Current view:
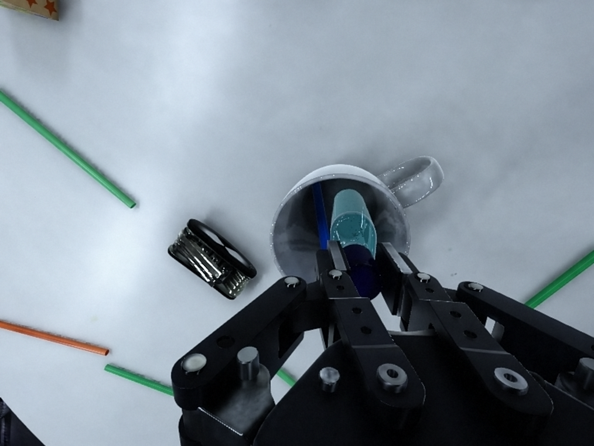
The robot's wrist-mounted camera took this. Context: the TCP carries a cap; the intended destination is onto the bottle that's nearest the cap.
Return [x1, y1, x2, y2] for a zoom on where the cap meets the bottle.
[290, 210, 390, 310]
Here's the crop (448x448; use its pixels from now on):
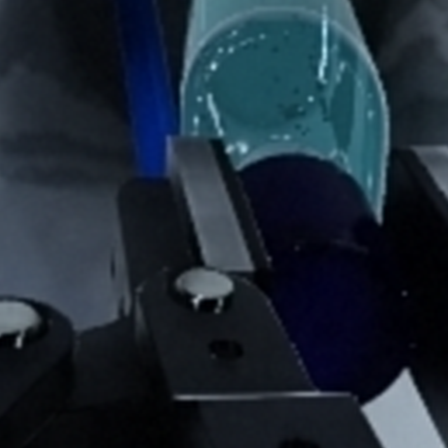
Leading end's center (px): (288, 229)
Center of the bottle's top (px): (285, 190)
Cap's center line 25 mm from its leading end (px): (315, 328)
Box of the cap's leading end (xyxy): [203, 152, 372, 303]
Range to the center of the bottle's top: 19.8 cm
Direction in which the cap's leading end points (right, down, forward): [0.06, -0.34, 0.94]
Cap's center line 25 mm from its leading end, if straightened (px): (297, 323)
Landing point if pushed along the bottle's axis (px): (282, 172)

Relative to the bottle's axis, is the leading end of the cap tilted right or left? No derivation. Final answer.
Left

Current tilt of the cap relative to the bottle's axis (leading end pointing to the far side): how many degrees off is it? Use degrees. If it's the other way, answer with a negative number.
-2

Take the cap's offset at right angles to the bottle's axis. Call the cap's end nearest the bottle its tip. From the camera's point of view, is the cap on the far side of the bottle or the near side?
The near side

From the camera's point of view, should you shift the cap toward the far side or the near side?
The far side
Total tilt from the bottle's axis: 5°
